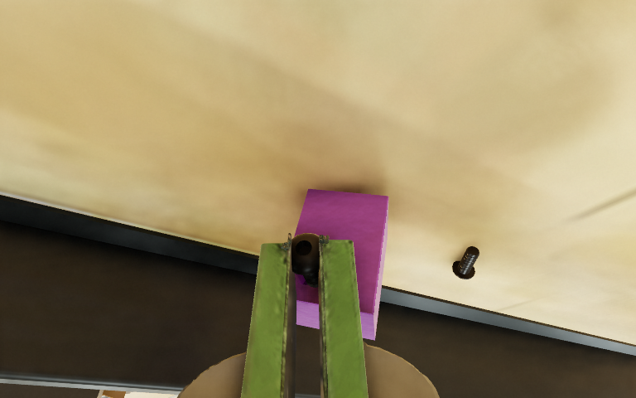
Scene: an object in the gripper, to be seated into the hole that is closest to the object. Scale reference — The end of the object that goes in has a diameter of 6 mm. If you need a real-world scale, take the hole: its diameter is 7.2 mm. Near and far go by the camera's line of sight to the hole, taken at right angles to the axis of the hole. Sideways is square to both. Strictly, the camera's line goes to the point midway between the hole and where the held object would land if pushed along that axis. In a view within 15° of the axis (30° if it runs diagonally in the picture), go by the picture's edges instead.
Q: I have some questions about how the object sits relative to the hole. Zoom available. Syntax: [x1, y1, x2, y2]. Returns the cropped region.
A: [260, 240, 380, 360]
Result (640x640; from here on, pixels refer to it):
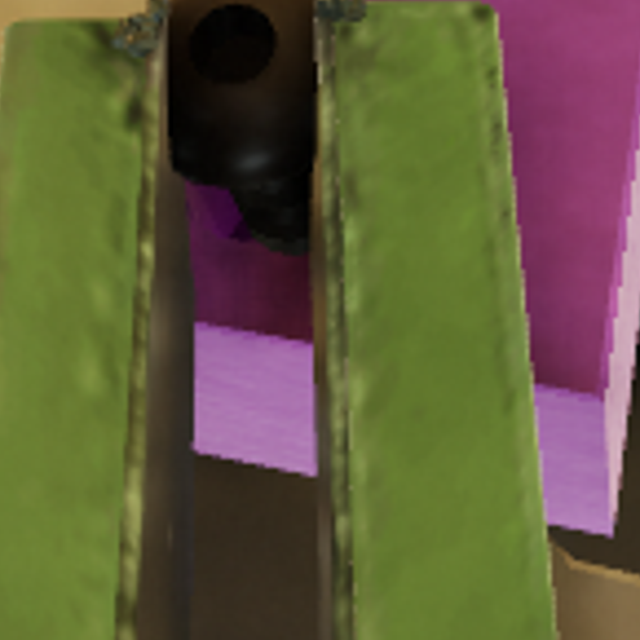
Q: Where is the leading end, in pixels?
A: [300, 207]
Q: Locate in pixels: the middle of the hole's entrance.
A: [247, 180]
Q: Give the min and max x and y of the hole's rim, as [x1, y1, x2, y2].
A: [186, 122, 307, 241]
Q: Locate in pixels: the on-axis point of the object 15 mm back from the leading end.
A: [250, 87]
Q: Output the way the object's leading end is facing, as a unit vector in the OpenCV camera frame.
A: [0.15, 0.56, 0.81]
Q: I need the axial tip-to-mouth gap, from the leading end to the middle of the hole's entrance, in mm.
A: 6.0 mm
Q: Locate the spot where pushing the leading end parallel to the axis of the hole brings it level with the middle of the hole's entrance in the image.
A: [317, 248]
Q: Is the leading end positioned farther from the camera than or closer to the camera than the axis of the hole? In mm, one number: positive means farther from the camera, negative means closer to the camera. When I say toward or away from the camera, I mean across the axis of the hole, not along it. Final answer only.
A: -5.5
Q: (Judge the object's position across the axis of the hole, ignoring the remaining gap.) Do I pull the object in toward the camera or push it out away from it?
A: Push it out away from the camera, 5.5 mm.
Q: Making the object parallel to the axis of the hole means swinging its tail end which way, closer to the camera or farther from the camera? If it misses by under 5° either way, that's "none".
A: none
